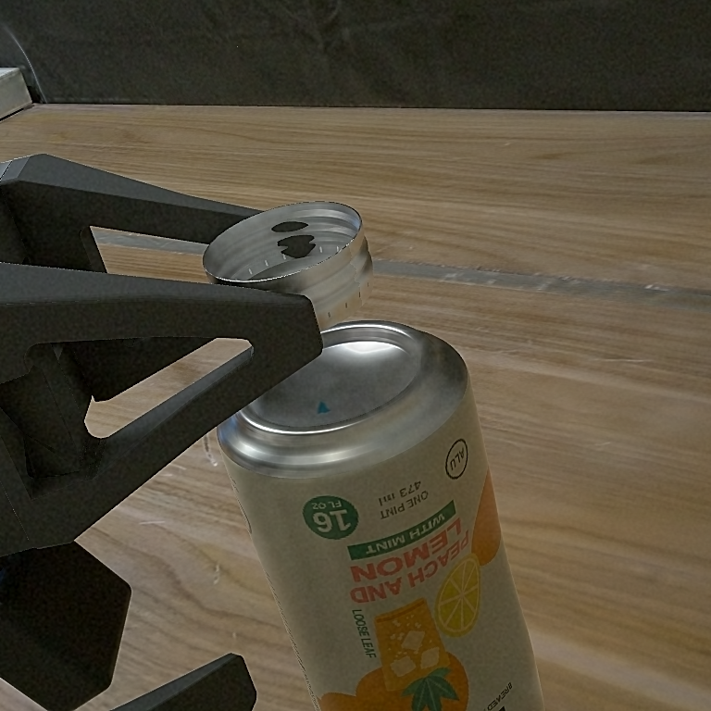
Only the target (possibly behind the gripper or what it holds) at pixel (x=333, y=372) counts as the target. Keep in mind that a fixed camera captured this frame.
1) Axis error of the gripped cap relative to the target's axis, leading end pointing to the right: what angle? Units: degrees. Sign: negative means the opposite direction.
0

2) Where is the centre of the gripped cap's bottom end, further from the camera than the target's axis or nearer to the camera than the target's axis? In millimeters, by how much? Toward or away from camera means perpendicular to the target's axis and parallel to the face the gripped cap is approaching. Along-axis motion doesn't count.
0 mm

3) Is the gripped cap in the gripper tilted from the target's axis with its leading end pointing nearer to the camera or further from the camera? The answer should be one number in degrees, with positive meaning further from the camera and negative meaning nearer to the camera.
1
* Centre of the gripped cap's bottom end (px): [300, 301]
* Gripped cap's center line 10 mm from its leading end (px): [289, 265]
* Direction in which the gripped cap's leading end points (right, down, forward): [0.23, 0.83, 0.51]
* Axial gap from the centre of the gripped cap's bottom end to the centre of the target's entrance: 22 mm
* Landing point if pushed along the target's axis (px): [322, 375]
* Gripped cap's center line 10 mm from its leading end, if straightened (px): [289, 264]
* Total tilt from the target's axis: 1°
